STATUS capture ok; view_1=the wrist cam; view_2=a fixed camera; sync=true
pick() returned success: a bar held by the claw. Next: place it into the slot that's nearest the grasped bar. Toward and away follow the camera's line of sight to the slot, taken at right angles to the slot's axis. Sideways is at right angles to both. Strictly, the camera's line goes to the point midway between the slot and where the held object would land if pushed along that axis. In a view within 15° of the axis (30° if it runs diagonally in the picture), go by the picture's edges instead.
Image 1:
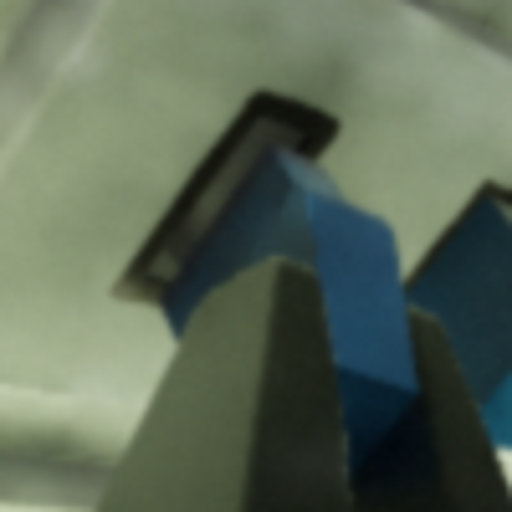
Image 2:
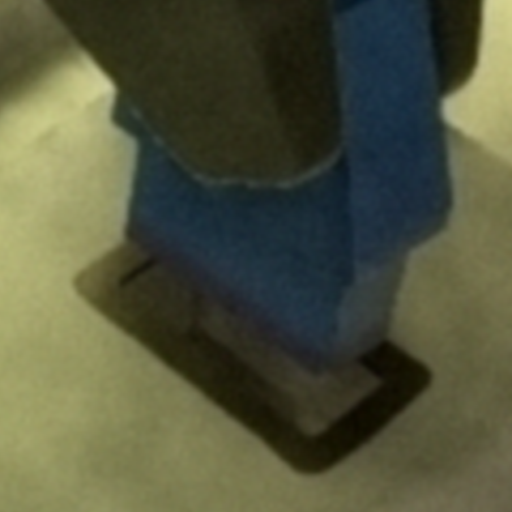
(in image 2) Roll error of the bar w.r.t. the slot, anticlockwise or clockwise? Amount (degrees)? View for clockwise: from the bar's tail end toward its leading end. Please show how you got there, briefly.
Across its leading end, its midline runs from (156,217) to (355,359)
Matched to the slot, that would run from (160,216) to (352,362)
So it's rolled about 2° anticlockwise
So: 2° anticlockwise

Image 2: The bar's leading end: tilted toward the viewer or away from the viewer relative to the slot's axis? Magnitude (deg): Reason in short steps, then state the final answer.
Leading end at (253,287)
10 mm back along its center line: (277,169)
If it were straight, that would be at (251,185)
The difference has a component of 18.0 px away from the viewer
At about 11.25 px/mm, that's 18.0 / 11.25 = 1.6 mm
Its tail end leans asin(1.6 / 10) = 9° that way, so its leading end points toward the viewer
So: 9° toward

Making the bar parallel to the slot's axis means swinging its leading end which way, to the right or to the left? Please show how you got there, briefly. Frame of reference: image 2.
Leading end at (253,287)
10 mm back along its center line: (277,169)
If it were straight, that would be at (251,185)
The difference has a component of 25.5 px to the right
At about 15.57 px/mm, that's 25.5 / 15.57 = 1.6 mm
Its tail end leans asin(1.6 / 10) = 9° that way, so its leading end points to the left
So: right
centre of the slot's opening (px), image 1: (227,207)
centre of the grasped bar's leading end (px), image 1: (240,234)
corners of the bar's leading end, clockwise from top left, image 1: (267,140), (324,166), (215,320), (157,301)
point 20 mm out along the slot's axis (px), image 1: (337,354)
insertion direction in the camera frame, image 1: [-0.52, -0.63, 0.58]
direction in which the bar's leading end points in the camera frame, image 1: [-0.36, -0.57, 0.74]
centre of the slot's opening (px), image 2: (249,329)
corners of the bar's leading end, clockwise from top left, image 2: (122,235), (189,200), (387,339), (322,381)
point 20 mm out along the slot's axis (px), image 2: (247,122)
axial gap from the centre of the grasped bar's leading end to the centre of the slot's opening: 3.8 mm
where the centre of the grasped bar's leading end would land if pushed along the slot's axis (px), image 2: (253,322)
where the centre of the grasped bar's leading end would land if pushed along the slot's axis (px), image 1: (221,208)
